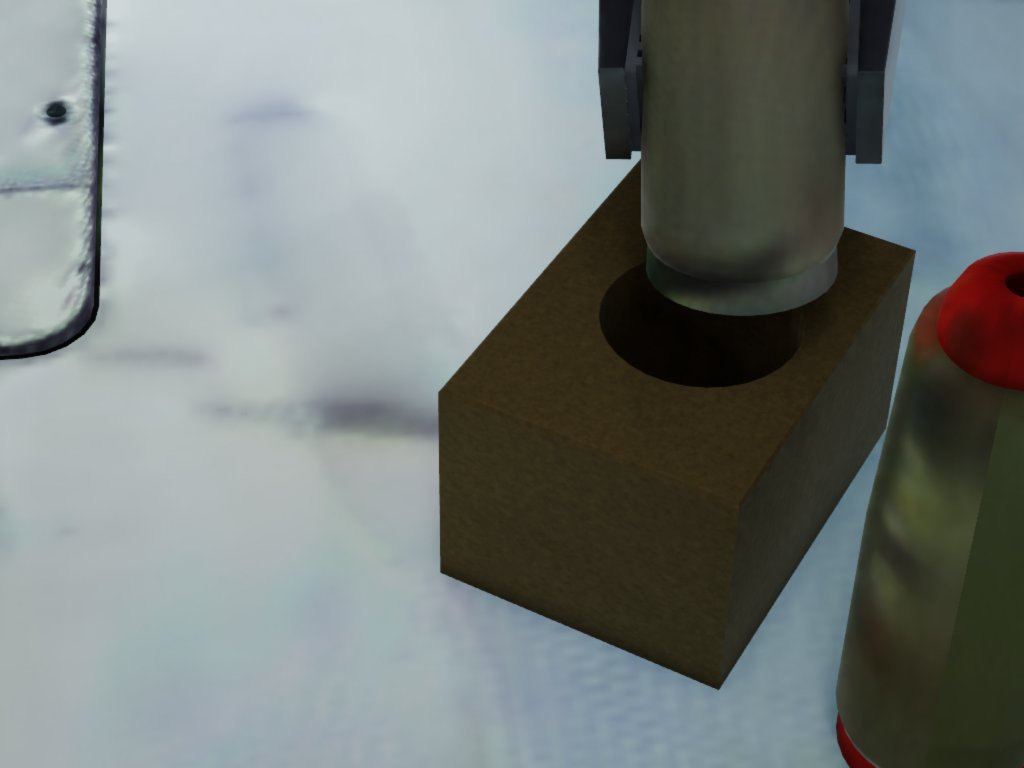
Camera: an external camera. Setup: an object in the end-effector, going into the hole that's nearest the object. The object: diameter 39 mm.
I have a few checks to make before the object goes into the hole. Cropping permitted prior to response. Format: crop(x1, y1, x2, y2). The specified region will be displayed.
crop(330, 0, 960, 630)
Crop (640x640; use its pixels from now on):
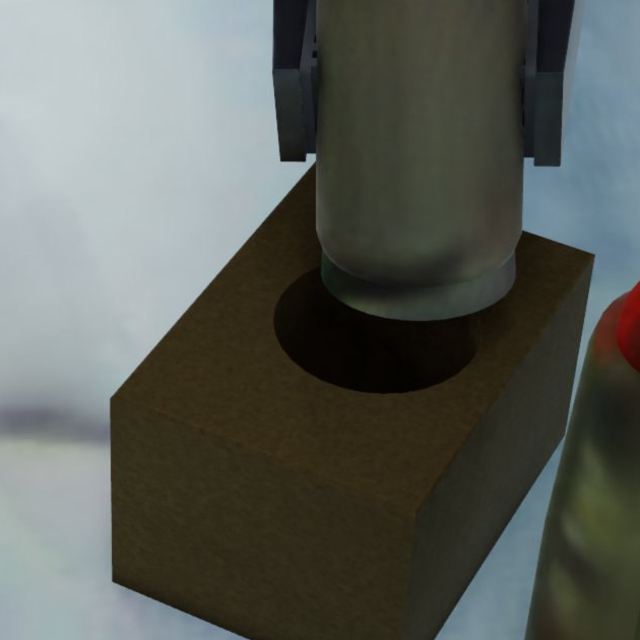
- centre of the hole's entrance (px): (377, 323)
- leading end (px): (418, 271)
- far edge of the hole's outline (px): (384, 258)
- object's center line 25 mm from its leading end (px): (419, 154)
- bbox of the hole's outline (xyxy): [273, 258, 482, 393]
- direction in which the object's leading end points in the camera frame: [0.04, 0.84, 0.53]
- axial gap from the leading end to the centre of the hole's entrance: 11 mm
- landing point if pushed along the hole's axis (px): (413, 316)

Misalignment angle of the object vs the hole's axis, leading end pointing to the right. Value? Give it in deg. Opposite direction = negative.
4

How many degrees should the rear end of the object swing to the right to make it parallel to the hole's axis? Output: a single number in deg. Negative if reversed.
4

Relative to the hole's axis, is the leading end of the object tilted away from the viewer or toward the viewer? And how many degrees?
9° toward

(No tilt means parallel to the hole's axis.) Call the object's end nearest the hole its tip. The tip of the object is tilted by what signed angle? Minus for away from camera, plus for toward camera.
+9°

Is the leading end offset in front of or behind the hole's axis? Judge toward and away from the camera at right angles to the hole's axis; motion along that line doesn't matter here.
behind

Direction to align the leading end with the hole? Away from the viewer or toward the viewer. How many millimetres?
3 mm toward
